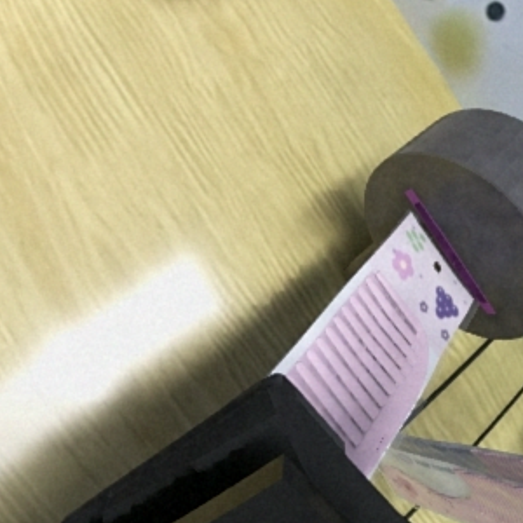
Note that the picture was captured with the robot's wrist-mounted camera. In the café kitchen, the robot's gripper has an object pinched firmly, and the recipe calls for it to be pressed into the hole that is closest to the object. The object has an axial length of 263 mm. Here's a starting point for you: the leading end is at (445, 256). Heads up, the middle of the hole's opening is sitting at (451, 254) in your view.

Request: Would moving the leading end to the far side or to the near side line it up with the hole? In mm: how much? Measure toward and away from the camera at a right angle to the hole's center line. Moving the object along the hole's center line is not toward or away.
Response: Far side, 0.3 mm

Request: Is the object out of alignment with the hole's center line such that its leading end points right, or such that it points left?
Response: Left

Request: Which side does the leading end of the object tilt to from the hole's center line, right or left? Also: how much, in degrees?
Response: Left, 7°

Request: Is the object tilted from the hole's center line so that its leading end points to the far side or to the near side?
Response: Far side

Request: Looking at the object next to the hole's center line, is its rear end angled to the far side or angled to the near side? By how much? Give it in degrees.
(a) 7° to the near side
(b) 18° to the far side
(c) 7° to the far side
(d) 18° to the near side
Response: d
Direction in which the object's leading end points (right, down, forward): [0.46, -0.55, 0.70]
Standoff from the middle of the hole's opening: 3.5 mm
